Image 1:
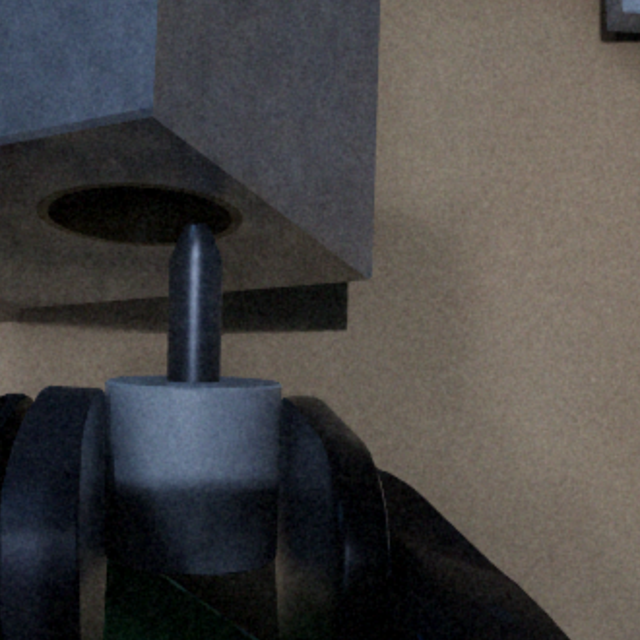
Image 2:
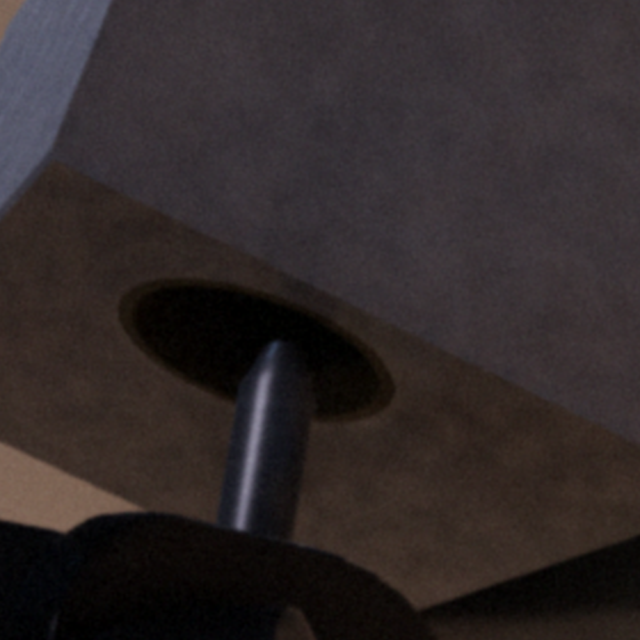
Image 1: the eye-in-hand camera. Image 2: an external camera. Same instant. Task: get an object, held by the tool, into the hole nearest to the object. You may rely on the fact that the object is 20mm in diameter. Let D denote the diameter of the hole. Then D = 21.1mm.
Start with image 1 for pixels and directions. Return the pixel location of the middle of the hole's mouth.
[139, 217]
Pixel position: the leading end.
[196, 223]
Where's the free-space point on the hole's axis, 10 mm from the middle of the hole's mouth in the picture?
[136, 303]
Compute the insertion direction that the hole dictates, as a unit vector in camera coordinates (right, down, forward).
[0.04, -1.00, 0.07]
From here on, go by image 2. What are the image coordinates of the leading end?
[285, 344]
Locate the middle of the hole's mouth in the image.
[253, 353]
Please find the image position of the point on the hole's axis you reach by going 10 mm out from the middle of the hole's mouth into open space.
[216, 460]
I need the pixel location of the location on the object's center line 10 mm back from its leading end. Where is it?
[265, 466]
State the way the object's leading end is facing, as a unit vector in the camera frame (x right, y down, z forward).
[0.20, -0.94, 0.28]
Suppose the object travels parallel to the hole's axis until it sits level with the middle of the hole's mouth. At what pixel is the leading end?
[290, 327]
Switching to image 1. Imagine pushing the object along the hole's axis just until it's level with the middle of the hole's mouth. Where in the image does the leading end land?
[197, 210]
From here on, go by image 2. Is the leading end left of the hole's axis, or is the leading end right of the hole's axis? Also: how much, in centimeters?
Right, 0.21 cm
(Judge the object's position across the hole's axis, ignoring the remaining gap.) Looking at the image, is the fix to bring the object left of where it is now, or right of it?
The fix is to bring it left.
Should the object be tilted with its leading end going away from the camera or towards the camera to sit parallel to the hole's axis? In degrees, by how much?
Away, 7 degrees
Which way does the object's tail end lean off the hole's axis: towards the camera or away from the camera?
Away
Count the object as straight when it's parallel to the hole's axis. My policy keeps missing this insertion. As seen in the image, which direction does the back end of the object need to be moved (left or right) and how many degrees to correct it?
Left, 9 degrees
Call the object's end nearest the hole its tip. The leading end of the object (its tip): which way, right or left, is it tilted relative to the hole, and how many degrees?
Left, 9°
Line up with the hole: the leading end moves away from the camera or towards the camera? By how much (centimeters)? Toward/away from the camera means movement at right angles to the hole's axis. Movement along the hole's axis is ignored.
Away, 0.71 cm
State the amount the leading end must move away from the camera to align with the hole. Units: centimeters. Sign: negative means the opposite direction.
0.71
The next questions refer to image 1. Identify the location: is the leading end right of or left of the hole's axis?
Right
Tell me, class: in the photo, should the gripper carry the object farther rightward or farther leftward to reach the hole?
It should carry it farther leftward.
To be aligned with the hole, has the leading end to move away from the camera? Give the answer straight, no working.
Yes
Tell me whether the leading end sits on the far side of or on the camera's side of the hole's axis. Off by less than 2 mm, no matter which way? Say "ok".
Camera's side
